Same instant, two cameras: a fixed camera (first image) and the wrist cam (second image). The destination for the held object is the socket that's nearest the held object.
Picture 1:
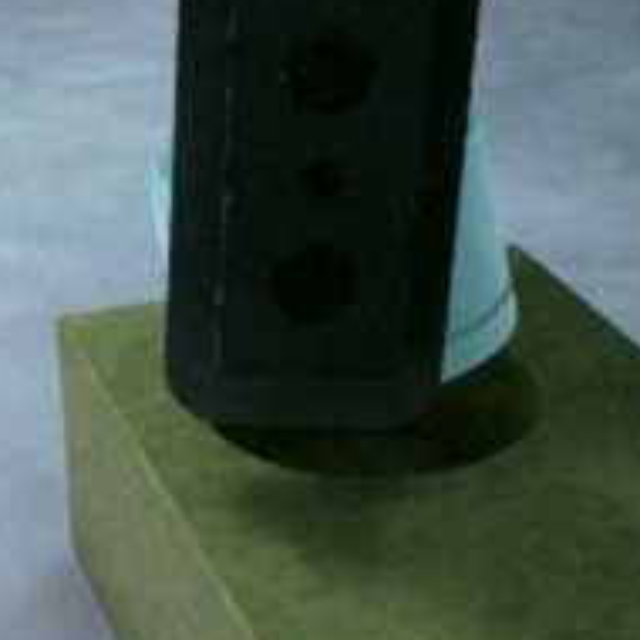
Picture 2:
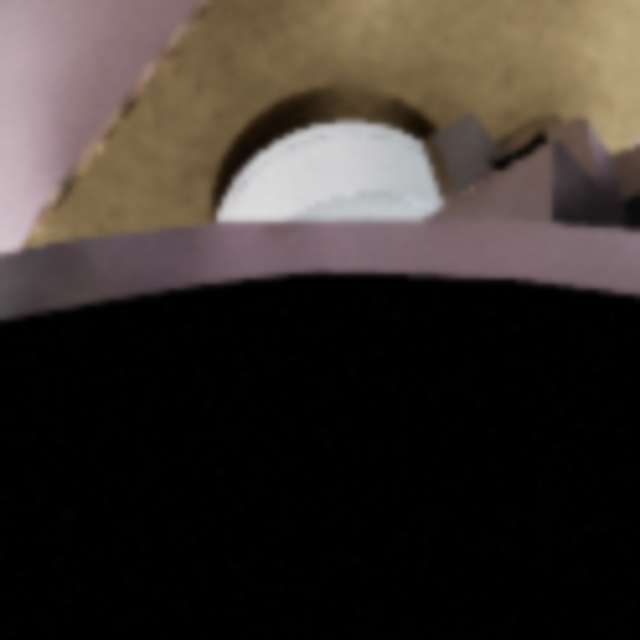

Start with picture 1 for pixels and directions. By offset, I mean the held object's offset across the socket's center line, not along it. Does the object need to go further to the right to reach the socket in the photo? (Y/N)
Y

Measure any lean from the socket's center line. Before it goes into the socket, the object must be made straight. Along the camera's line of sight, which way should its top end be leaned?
Toward the camera

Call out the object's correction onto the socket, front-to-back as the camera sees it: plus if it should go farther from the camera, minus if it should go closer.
-1.0 mm

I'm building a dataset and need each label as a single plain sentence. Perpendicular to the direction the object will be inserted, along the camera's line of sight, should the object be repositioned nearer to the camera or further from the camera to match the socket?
It should be repositioned nearer to the camera.

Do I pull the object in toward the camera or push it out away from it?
Pull it in toward the camera, 1.0 mm.

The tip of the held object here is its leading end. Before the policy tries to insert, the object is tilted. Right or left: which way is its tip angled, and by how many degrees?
Right, 10 degrees
